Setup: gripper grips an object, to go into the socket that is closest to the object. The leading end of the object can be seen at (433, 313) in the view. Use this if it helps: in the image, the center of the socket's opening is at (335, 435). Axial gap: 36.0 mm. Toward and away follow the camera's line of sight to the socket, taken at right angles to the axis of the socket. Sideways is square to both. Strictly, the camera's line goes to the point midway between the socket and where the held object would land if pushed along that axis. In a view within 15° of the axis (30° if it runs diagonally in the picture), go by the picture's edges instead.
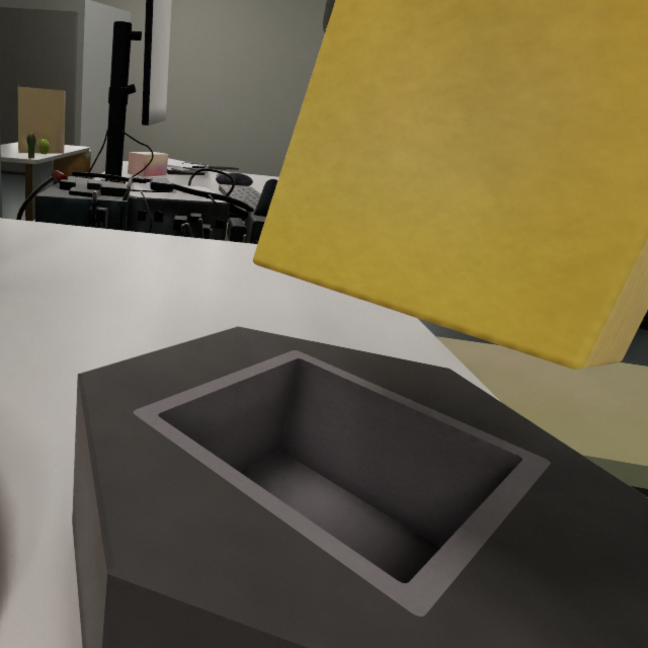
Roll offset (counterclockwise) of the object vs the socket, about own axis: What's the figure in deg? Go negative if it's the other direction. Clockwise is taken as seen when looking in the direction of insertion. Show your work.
Across its leading end, its midline runs from (314, 275) to (604, 367)
Matched to the socket, that would run from (314, 276) to (604, 367)
So it's rolled about 0°
Final answer: 0

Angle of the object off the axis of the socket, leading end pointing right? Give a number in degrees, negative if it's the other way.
-5

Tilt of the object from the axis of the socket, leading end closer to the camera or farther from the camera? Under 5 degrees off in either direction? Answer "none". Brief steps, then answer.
If it were straight, the object would be seen about 74° from end-on
It's seen about 87° from end-on
Its top leans 87 - 74 = 13° farther from the camera, so its leading end points closer to the camera
Final answer: Closer

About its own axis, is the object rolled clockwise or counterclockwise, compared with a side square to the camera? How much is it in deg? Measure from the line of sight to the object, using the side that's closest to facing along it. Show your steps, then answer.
Across its leading end, its midline runs from (314, 275) to (604, 367)
Square to the camera, that would run from (301, 274) to (601, 364)
So it's rolled about 17° clockwise
Final answer: 17 degrees clockwise
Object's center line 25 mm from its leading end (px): (479, 201)
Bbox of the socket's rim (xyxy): [155, 357, 524, 585]
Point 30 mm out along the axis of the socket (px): (363, 327)
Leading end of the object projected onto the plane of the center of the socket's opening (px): (391, 449)
